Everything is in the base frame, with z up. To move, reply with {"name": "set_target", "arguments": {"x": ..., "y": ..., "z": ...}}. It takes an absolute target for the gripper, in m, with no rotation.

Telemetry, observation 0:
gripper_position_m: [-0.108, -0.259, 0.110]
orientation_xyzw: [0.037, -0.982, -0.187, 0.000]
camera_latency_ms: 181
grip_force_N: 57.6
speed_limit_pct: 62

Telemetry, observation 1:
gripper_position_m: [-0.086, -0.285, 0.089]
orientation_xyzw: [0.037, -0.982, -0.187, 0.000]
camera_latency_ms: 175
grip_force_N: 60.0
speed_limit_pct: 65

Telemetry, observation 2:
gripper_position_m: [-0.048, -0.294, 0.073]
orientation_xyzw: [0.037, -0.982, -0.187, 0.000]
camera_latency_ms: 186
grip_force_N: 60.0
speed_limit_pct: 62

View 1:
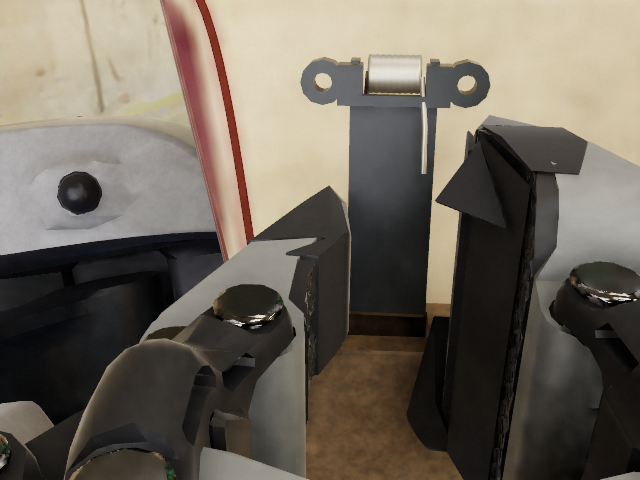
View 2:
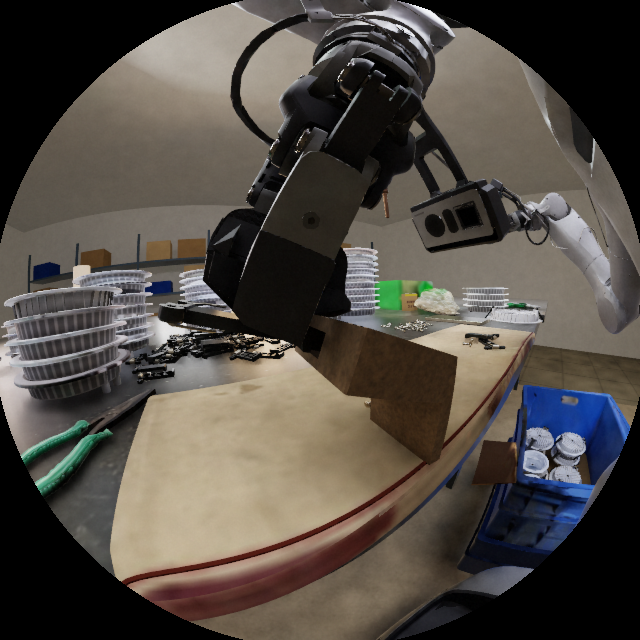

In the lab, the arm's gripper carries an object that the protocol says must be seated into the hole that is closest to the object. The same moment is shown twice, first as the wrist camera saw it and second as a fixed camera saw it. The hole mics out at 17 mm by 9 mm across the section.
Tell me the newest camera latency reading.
186 ms
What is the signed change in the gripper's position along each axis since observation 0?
[0.060, -0.035, -0.037]
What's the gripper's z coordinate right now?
0.073
